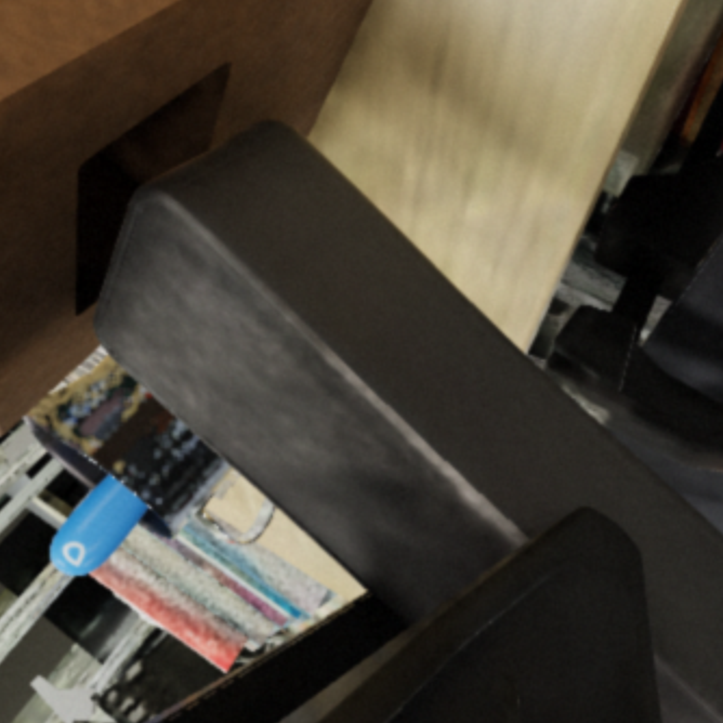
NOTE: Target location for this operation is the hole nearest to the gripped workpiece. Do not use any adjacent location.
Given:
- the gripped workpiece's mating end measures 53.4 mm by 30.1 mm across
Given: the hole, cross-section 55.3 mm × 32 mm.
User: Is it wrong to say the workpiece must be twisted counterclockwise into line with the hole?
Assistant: No
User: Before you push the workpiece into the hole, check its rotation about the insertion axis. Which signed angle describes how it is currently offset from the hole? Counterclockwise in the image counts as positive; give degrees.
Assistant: -10°
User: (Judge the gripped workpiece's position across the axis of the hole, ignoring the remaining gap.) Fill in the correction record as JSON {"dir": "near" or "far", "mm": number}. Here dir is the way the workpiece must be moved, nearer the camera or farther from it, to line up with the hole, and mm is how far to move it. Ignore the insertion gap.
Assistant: {"dir": "near", "mm": 3.0}
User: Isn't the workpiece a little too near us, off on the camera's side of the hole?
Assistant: No
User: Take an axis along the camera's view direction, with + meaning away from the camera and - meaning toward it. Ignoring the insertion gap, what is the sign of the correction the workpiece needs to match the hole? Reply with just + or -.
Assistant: -
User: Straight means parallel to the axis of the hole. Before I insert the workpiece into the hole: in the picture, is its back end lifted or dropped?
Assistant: Dropped
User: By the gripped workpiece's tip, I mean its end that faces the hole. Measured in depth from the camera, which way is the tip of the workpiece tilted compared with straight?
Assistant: Away from the camera
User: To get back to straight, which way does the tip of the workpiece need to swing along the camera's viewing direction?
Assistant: Toward the camera
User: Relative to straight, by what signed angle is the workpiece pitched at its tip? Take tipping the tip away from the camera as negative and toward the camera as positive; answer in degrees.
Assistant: -3°
